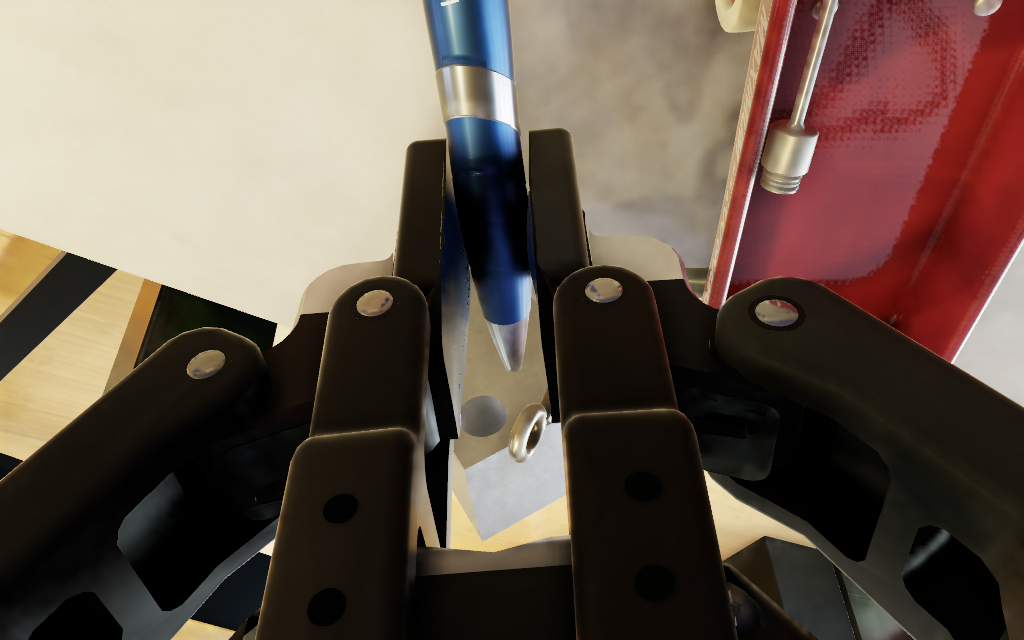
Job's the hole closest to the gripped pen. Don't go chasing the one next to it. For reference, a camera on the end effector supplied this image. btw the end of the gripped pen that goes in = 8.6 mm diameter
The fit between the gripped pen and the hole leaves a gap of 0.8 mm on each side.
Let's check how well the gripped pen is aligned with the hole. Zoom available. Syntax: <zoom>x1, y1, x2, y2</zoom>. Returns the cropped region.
<zoom>350, 130, 680, 460</zoom>
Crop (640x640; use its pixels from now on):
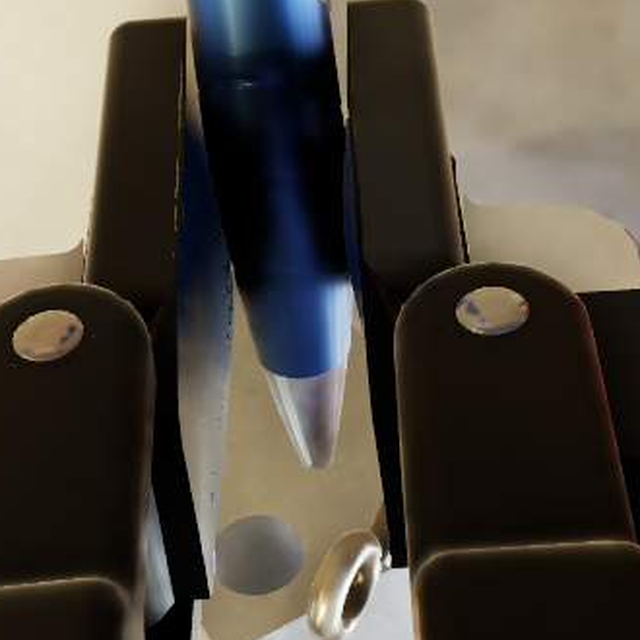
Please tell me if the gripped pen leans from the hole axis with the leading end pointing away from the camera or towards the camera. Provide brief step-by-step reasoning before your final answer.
If it were straight, the gripped pen would be seen about 38° from end-on
It's seen about 43° from end-on
Its rear end leans 43 - 38 = 5° away from the camera, so its leading end points towards the camera
Final answer: Towards
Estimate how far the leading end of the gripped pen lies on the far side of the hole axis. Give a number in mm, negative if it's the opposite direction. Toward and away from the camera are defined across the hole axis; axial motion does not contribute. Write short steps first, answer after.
Leading end at x=317, y=461, hole at x=257, y=554
Gap along the axis ≈ 20.1 mm
Pushed straight in, it lands at x=334, y=577
Its miss has a component of 35.7 px towards the camera
Scale that way ≈ 7.88 px/mm
Offset = 35.7 / 7.88 = 4.5 mm
Final answer: -4.5
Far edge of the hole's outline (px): x=251, y=515
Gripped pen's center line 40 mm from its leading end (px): x=272, y=113
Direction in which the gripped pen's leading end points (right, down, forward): [0.09, 0.72, 0.69]
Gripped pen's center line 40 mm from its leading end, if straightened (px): x=273, y=145
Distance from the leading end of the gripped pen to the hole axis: 8.8 mm
